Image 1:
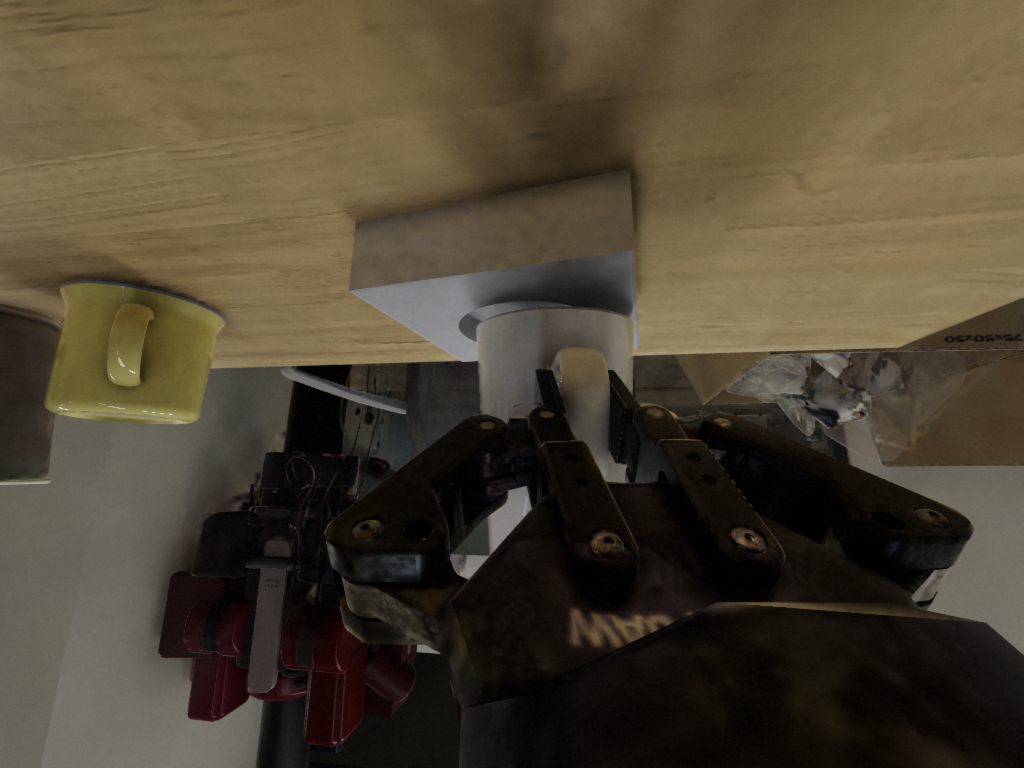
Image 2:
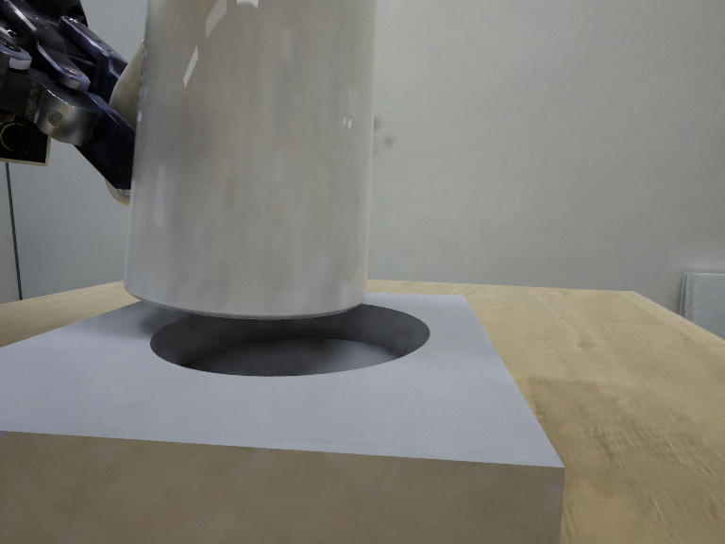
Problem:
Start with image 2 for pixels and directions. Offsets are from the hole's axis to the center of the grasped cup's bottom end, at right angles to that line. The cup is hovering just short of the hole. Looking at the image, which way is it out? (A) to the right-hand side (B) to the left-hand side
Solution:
B

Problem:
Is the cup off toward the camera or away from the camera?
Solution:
away from the camera

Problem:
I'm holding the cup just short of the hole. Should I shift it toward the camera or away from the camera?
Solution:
I should shift it toward the camera.

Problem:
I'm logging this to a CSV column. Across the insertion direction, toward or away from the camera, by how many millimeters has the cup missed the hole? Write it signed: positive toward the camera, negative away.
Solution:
-26.0

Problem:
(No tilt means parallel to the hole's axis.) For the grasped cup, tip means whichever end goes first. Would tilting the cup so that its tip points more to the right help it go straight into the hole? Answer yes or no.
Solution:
yes

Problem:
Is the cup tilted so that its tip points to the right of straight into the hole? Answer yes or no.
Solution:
no

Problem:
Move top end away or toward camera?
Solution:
away
